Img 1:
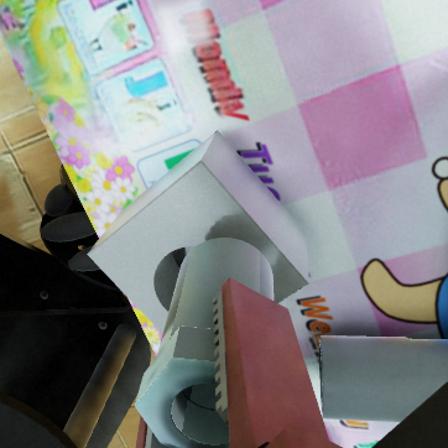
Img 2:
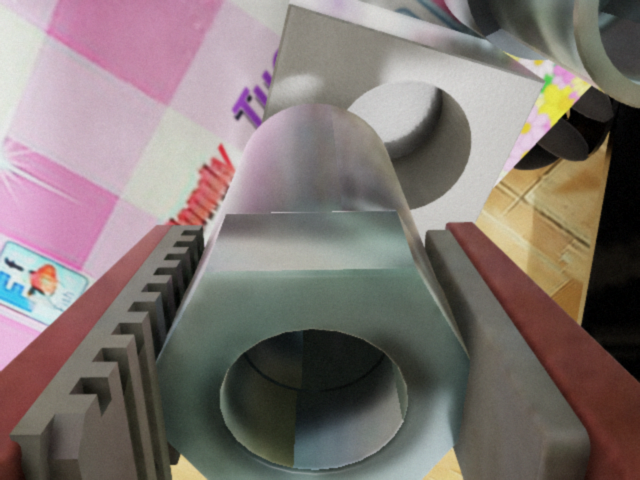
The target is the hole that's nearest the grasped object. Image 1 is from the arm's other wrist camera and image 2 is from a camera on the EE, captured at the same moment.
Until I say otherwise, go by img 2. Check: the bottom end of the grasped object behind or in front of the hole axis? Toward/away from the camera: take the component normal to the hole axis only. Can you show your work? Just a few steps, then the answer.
Img 2: leading end at (315,179), hole at (401,150)
Img 1: leading end at (225,279), hole at (196,286)
Let g be the gap along the axis, d the offset away from img 2's camera, and s the offset to the right in img 2
s ≈ -20.5 mm
In img 2 it looks -0.5 mm out along the axis: 0.39 g + 0.9 d + 0.18 s = -0.5
In img 1 it looks -5.3 mm out along the axis: 0.5 g - 0.09 d + 0.86 s = -5.3
Solving: g = 23.5 mm, d = -6.6 mm
Final answer: in front
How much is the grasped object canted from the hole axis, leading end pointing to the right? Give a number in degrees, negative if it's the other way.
-1
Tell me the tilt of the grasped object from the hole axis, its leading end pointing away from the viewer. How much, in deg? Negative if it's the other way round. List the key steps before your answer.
Leading end at (315,179)
50 mm back along its center line: (314,322)
If it were straight, that would be at (311,342)
The difference has a component of 19.0 px toward the viewer
At about 6.12 px/mm, that's 19.0 / 6.12 = 3.1 mm
Its rear end leans asin(3.1 / 50) = 4° that way, so its leading end points away from the viewer
Final answer: 4
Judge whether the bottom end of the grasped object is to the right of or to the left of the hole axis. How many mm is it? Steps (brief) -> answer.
Leading end at (315,179), hole at (401,150)
Gap along the axis ≈ 23.9 mm
Pushed straight in, it lands at (316,139)
Its miss has a component of 82.3 px to the left
Scale that way ≈ 4.01 px/mm
Offset = 82.3 / 4.01 = 20.5 mm
Final answer: left, 20.5 mm
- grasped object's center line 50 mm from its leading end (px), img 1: (214,376)
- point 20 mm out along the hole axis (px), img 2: (413,183)
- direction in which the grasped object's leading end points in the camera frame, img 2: [-0.01, -0.46, 0.89]
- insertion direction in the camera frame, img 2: [0.00, -0.52, 0.86]
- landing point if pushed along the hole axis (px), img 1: (232,250)
